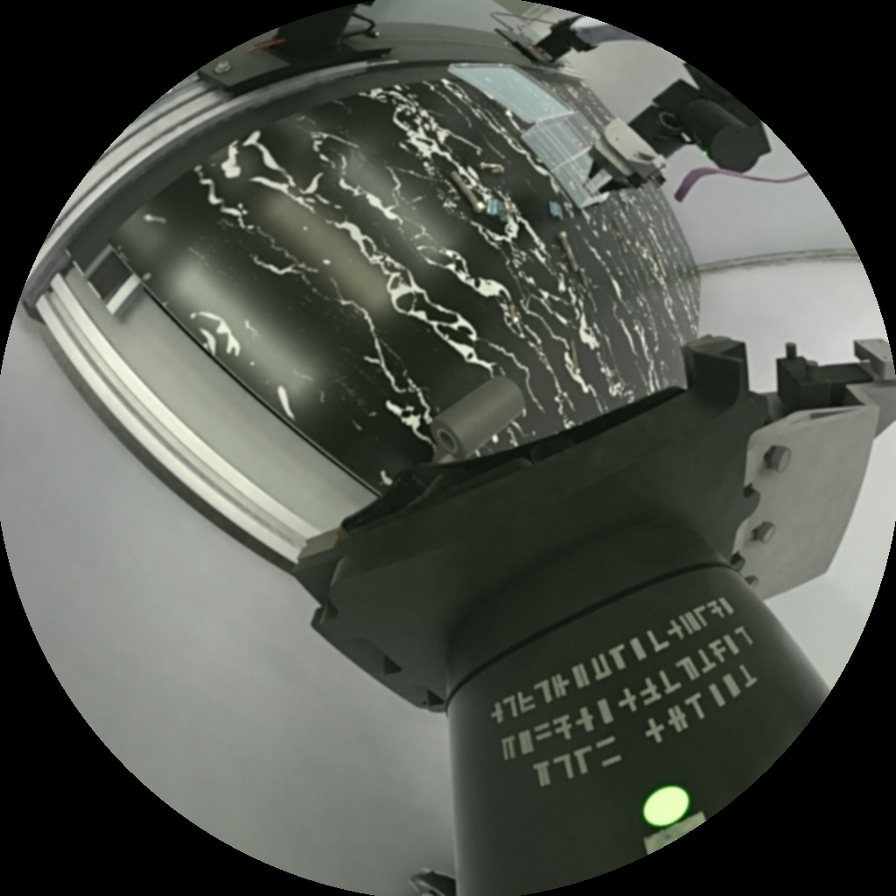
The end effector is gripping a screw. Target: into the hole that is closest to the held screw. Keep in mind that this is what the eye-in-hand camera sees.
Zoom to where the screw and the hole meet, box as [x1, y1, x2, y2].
[390, 410, 490, 510]
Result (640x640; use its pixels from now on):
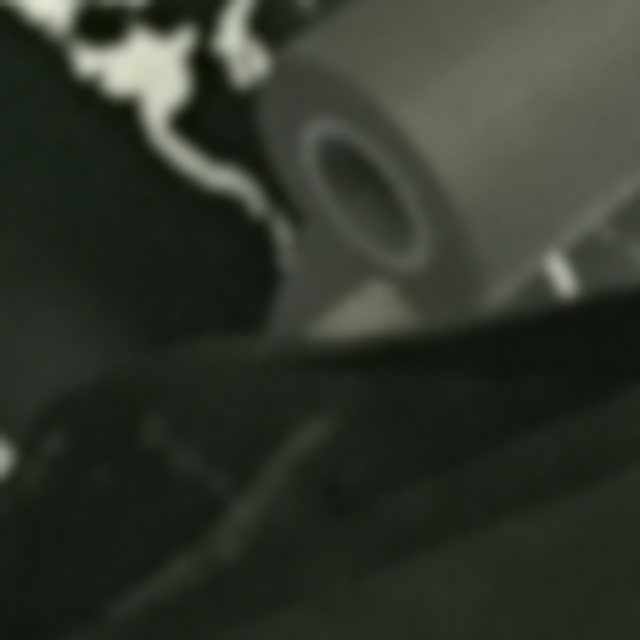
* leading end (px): (398,307)
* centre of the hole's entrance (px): (364,196)
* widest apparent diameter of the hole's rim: 153 px
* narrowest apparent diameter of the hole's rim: 62 px
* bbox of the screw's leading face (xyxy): [371, 276, 425, 338]
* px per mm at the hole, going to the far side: 5.3
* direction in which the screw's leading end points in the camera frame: [0.72, -0.57, 0.40]
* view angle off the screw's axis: 67 degrees
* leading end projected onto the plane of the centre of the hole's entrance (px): (424,286)
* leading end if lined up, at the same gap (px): (337,216)

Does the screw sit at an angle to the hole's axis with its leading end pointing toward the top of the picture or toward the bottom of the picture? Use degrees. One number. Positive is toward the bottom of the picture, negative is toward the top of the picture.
-1
